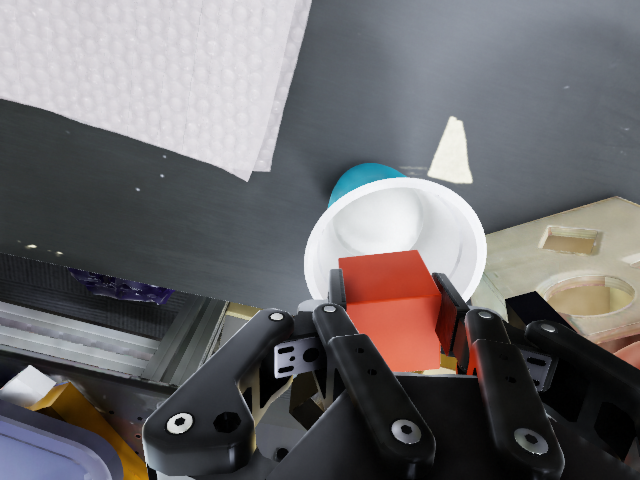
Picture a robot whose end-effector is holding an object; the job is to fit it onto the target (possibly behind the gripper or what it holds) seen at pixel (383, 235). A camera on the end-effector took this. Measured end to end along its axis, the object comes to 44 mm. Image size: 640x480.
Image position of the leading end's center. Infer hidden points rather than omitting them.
[379, 286]

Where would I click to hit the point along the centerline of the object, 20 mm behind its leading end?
[385, 307]

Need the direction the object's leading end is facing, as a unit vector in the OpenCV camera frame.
[0.02, -0.43, 0.90]

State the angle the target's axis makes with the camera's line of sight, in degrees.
26

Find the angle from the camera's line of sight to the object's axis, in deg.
34

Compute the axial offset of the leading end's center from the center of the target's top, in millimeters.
41

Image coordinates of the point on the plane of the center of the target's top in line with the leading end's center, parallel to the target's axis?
[370, 253]

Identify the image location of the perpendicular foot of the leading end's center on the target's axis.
[395, 266]

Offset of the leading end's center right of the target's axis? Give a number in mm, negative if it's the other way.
-12

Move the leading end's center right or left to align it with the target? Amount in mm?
12 mm right

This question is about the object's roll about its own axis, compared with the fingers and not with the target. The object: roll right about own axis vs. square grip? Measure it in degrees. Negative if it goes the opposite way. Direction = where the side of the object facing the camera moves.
-10

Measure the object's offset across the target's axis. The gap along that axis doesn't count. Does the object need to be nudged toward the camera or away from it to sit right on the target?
Toward it

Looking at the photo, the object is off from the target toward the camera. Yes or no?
No

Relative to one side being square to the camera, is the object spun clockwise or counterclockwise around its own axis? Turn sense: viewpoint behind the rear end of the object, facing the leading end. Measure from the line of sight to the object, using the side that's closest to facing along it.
clockwise
